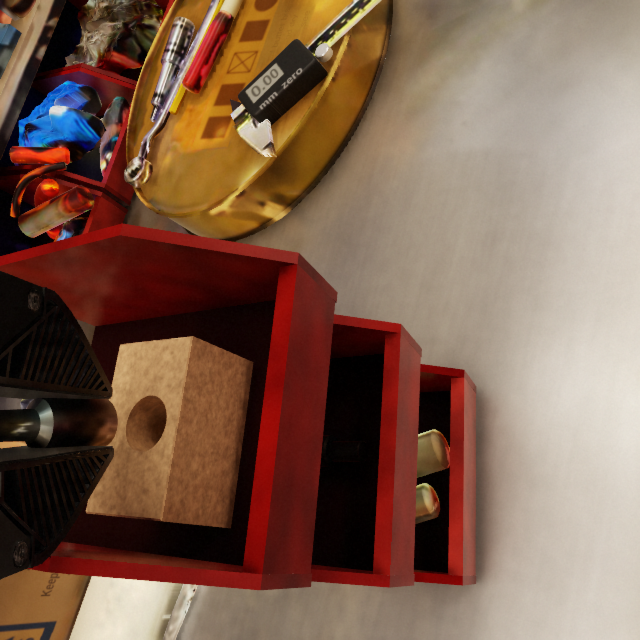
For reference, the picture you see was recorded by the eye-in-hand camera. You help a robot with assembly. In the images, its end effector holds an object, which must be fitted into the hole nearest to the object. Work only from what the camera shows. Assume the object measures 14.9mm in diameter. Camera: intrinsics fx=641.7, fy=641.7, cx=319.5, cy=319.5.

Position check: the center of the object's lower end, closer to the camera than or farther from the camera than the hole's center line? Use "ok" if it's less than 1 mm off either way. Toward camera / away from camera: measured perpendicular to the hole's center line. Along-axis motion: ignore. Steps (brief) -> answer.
Leading end at x=101, y=422, hole at x=145, y=423
Gap along the axis ≈ 12.3 mm
Pushed straight in, it lands at x=132, y=430
Its miss has a component of 11.1 px farther from the camera
Scale that way ≈ 2.05 px/mm
Offset = 11.1 / 2.05 = 5.4 mm
=> Farther

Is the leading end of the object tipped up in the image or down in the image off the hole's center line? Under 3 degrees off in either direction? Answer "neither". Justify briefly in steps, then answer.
Leading end at x=101, y=422
30 mm back along its center line: x=9, y=425
If it were straight, that would be at x=13, y=401
The difference has a component of 24.7 px down in the image
At about 3.8 px/mm, that's 24.7 / 3.8 = 6.5 mm
Its tail end leans asin(6.5 / 30) = 13° that way, so its leading end points up in the image
=> Up

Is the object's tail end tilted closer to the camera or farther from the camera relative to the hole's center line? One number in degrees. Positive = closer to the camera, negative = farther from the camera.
1

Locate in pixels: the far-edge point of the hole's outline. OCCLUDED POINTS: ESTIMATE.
x=127, y=419

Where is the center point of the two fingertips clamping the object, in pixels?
x=69, y=422

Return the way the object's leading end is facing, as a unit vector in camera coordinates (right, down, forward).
[0.56, 0.10, 0.82]

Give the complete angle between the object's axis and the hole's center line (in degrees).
13
